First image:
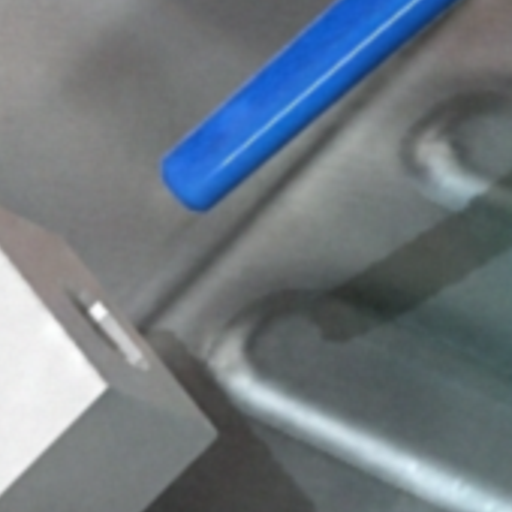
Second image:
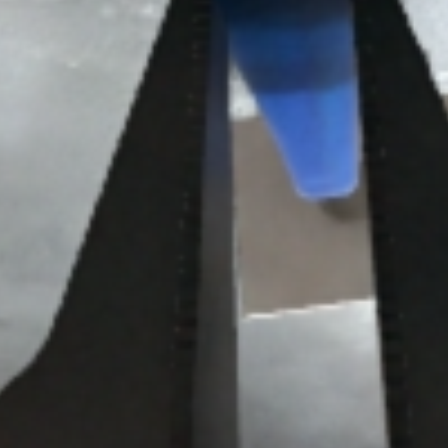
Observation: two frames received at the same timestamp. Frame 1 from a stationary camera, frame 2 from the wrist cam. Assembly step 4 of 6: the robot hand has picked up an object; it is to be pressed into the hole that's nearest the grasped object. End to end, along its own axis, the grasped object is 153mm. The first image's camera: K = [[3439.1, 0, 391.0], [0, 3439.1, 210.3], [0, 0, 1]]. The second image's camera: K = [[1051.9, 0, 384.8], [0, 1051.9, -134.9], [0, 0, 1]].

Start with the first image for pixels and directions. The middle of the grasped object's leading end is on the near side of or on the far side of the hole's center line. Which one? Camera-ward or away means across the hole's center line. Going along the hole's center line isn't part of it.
Far side

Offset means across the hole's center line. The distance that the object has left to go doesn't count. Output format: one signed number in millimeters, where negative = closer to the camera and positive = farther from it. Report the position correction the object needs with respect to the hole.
-2.0

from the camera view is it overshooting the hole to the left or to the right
to the left

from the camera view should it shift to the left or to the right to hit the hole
to the right
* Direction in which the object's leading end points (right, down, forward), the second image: [0.00, 0.47, 0.88]
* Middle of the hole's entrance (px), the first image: [103, 323]
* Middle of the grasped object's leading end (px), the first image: [174, 194]

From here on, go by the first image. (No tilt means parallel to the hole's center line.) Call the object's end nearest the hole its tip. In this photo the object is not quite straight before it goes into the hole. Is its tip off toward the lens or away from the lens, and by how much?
Toward the lens, 6°

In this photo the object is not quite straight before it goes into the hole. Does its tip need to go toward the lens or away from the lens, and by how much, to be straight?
Away from the lens, 6°
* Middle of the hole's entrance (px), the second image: [364, 180]
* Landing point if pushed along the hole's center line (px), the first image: [77, 293]
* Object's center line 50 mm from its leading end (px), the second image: [302, 70]
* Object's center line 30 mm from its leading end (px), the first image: [358, 31]
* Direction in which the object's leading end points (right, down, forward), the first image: [-0.75, 0.66, 0.03]

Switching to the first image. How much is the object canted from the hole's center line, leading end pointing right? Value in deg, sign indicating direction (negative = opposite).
-3

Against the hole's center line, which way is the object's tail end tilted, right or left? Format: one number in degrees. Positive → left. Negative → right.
-3
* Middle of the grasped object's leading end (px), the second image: [326, 179]
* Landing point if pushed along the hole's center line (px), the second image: [331, 189]

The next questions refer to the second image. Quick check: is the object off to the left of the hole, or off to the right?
It's off to the left.

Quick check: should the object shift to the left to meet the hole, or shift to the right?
It should shift to the right.

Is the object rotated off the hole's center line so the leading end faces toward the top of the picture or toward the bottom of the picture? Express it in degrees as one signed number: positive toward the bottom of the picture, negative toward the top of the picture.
7

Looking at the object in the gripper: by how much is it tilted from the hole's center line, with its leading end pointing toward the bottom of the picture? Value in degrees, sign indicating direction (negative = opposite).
7
